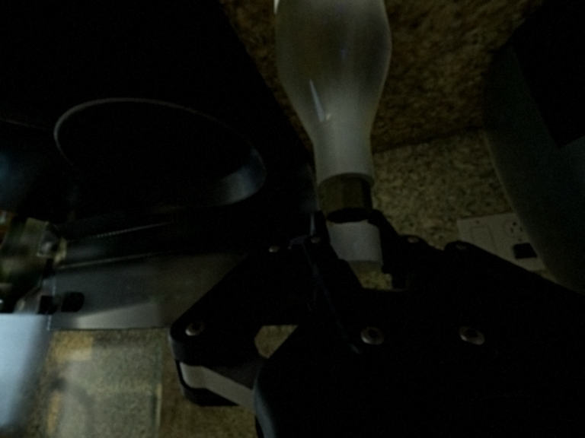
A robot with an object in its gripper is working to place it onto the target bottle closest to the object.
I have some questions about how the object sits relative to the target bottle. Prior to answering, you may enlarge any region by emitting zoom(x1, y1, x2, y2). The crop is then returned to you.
zoom(300, 190, 400, 290)
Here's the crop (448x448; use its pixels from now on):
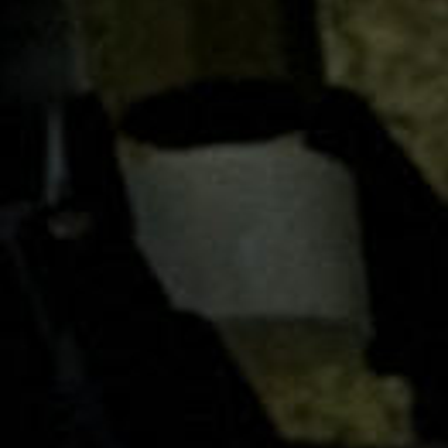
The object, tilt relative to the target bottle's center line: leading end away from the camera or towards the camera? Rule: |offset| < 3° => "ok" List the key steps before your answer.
If it were straight, the object would be seen about 73° from end-on
It's seen about 68° from end-on
Its back end leans 73 - 68 = 5° towards the camera, so its leading end points away from the camera
Answer: away
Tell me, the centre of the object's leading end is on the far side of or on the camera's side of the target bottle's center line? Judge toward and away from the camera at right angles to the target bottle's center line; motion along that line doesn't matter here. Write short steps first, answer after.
Leading end at (224, 197), target bottle at (219, 117)
Gap along the axis ≈ 6.3 mm
Pushed straight on, it lands at (219, 149)
Its miss has a component of 32.2 px away from the camera
Scale that way ≈ 2.85 px/mm
Offset = 32.2 / 2.85 = 11.3 mm
Answer: far side
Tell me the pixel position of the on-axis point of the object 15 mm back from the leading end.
(236, 315)
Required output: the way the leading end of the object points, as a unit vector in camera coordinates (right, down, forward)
[-0.01, -0.90, 0.43]
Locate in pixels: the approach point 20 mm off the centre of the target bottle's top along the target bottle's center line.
(237, 284)
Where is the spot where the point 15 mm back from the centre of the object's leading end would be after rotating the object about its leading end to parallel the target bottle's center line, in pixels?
(237, 317)
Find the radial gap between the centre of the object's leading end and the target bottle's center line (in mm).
11.3 mm
